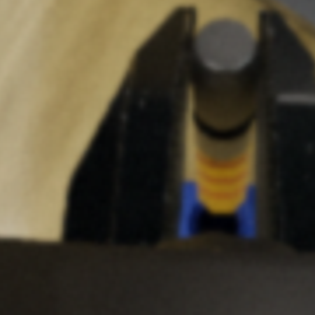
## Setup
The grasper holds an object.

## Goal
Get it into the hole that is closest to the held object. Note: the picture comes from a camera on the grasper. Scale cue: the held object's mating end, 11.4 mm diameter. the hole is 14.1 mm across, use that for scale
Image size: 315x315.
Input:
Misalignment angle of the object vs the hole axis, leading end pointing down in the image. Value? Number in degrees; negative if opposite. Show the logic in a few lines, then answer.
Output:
Leading end at (221, 190)
50 mm back along its center line: (224, 90)
If it were straight, that would be at (222, 179)
The difference has a component of 90.8 px up in the image
At about 5.52 px/mm, that's 90.8 / 5.52 = 16.4 mm
Its tail end leans asin(16.4 / 50) = 19° that way, so its leading end points down in the image
Final answer: 19

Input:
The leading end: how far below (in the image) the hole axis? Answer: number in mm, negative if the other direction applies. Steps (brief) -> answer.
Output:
Leading end at (221, 190), hole at (217, 225)
Gap along the axis ≈ 22.7 mm
Pushed straight in, it lands at (221, 194)
Its miss has a component of 31.0 px up in the image
Scale that way ≈ 3.69 px/mm
Offset = 31.0 / 3.69 = 8.4 mm
Final answer: -8.4

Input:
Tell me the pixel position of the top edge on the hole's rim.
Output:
(217, 197)

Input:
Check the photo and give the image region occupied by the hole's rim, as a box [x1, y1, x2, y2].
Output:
[190, 197, 245, 252]

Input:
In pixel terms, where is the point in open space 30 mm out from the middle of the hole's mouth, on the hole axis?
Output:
(217, 225)

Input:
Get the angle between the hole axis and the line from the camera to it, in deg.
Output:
0

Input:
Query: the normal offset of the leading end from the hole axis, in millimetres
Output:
8.5
